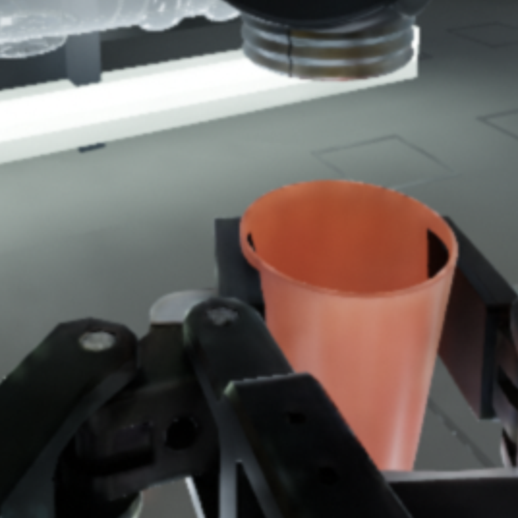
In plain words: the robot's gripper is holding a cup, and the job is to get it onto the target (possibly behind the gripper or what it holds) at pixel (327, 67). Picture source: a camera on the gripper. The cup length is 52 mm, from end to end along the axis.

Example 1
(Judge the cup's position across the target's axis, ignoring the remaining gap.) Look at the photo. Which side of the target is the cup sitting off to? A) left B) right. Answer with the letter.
B
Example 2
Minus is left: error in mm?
4 mm
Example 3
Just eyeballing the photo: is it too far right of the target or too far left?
It's too far right.
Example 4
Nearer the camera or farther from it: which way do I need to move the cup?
Farther from it.
